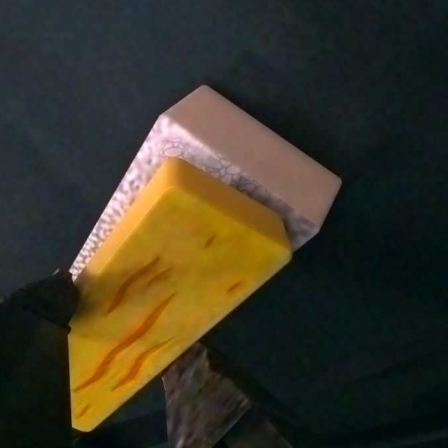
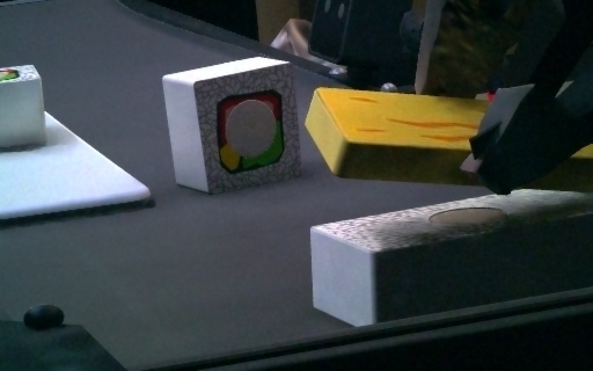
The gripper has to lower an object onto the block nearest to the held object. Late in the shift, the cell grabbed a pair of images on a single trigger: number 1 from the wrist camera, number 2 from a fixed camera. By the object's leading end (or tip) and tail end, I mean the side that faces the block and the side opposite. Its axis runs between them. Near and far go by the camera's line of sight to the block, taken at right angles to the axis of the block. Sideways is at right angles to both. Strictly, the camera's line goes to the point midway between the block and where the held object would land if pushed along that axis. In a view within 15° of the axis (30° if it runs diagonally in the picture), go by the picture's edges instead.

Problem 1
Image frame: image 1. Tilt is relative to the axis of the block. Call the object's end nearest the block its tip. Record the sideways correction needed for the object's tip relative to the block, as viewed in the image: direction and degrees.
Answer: Right, 25°
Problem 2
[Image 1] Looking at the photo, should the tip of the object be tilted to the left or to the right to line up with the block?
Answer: To the right.
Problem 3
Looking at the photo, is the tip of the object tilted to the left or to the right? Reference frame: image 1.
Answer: To the left.
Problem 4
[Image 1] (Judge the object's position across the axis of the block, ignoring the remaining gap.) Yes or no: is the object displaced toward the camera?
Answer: No
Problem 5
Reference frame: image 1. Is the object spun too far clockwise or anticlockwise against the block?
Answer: clockwise
